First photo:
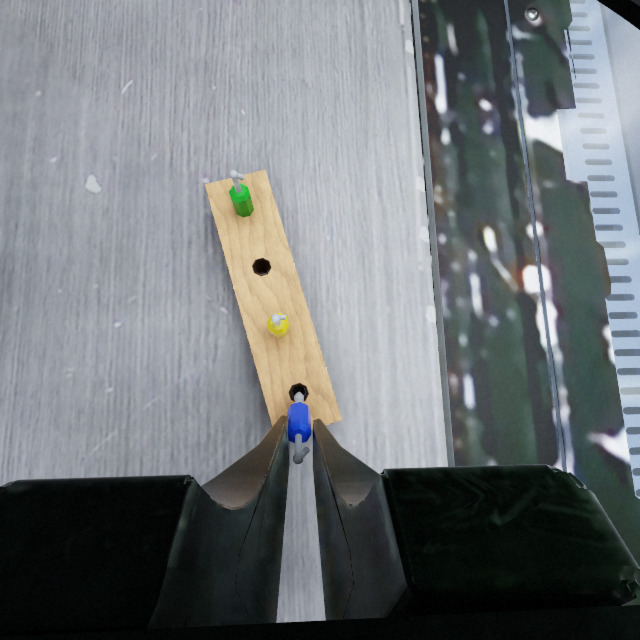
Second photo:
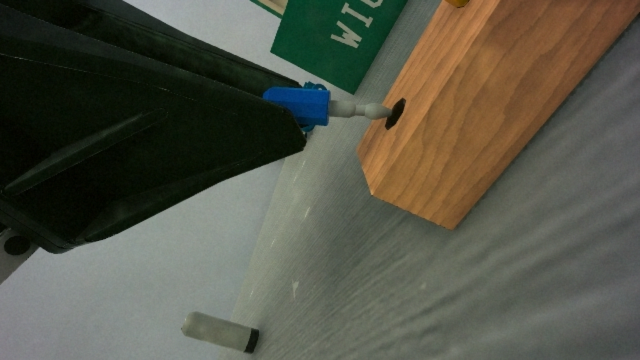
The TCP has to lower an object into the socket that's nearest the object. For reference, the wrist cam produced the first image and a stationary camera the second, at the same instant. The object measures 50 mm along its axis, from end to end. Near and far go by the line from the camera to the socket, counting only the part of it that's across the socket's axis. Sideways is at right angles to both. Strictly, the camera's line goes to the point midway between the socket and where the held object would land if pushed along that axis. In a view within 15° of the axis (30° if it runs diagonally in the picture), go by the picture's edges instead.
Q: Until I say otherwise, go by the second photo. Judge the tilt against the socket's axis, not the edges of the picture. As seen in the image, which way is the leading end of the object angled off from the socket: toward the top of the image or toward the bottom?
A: top
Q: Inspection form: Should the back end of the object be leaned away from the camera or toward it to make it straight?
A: The back end should be leaned 10° toward the camera.
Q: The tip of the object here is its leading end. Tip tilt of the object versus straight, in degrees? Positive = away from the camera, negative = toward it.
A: -10°
